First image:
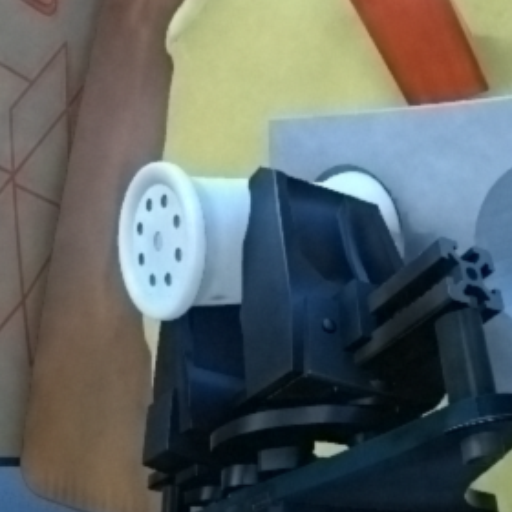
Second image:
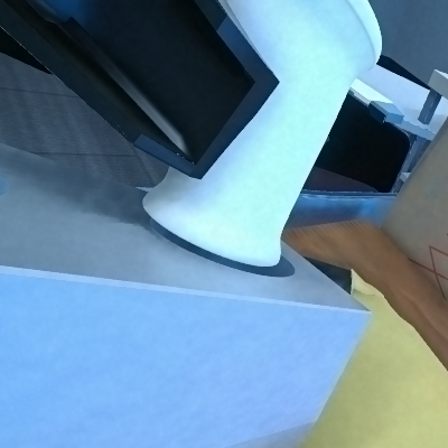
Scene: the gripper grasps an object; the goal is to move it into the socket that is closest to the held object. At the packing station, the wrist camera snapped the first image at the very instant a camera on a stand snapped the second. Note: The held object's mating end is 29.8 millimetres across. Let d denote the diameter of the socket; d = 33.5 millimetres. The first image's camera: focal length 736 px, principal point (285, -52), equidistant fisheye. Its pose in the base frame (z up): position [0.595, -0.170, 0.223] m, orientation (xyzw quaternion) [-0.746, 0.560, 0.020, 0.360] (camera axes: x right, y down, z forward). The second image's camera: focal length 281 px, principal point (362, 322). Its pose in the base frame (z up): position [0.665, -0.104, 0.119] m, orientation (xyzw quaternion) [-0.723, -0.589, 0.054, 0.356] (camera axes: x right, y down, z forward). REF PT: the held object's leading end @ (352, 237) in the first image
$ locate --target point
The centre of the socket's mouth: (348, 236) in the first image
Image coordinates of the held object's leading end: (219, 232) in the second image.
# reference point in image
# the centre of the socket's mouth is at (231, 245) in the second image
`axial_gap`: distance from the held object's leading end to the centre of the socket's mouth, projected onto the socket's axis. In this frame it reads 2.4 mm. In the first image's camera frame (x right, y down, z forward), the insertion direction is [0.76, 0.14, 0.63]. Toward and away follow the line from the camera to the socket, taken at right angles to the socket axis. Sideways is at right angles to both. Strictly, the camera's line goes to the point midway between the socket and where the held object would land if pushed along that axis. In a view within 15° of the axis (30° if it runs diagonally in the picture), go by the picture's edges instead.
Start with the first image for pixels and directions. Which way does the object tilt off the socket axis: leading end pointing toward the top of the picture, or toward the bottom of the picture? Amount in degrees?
5° down

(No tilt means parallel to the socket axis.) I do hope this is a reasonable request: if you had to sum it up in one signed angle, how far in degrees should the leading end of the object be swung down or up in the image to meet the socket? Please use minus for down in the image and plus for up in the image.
+5°

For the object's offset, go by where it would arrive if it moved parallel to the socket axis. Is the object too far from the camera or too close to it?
Too close to the camera, by 4 mm.

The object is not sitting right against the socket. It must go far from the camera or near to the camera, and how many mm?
Far from the camera, by 4 mm.

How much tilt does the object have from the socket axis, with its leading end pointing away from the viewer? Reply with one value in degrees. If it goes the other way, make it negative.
-2

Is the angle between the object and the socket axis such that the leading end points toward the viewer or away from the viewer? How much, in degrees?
2° toward
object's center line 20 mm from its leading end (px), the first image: (280, 240)
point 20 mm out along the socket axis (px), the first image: (280, 246)
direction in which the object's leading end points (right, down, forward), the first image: [0.79, 0.21, 0.57]
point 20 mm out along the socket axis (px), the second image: (256, 165)
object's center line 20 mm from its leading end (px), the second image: (251, 150)
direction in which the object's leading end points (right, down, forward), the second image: [-0.52, 0.79, 0.32]
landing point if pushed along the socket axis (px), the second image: (216, 242)
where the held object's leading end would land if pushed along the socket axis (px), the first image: (359, 235)

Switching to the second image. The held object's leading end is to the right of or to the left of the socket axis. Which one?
left
